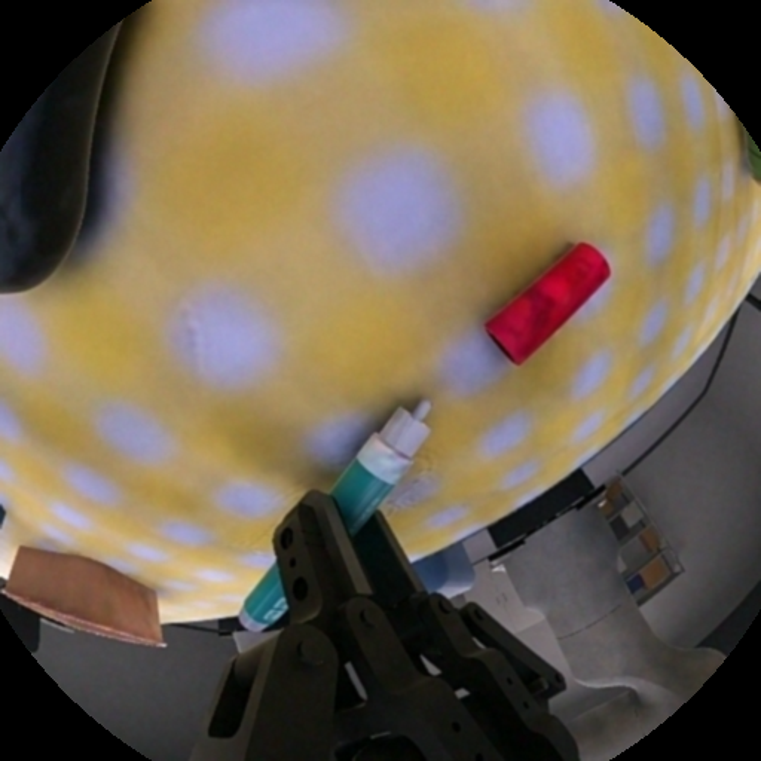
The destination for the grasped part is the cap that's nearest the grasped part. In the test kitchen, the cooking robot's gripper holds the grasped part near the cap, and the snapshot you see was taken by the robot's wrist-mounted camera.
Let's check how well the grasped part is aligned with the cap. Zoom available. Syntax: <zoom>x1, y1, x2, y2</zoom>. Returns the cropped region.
<zoom>340, 300, 580, 540</zoom>
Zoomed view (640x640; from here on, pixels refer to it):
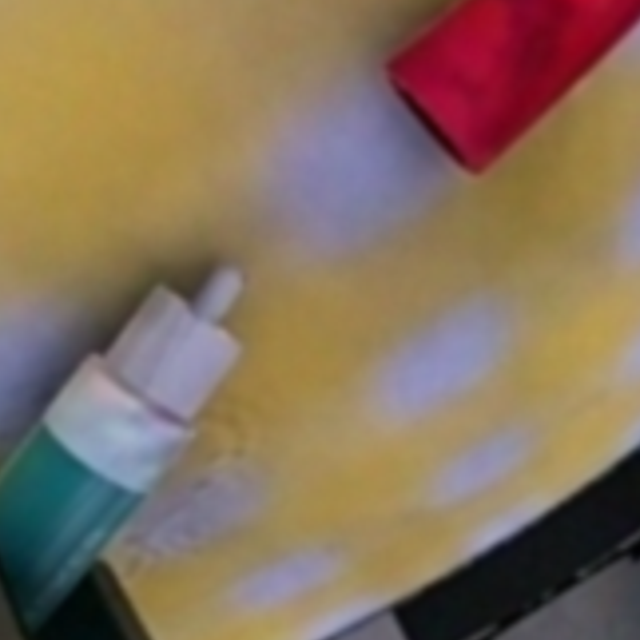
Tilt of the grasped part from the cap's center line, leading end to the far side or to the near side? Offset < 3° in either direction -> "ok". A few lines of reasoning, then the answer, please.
If it were straight, the grasped part would be seen about 102° from end-on
It's seen about 88° from end-on
Its rear end leans 102 - 88 = 14° to the near side, so its leading end points to the far side
Final answer: far side
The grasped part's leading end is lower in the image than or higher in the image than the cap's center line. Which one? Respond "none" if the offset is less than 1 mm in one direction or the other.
higher
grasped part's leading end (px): [238, 265]
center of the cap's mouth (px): [428, 122]
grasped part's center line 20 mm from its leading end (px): [136, 404]
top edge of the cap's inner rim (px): [388, 75]
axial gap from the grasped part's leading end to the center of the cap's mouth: 27.0 mm
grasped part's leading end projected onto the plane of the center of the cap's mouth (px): [418, 110]
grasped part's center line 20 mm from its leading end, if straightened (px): [114, 368]
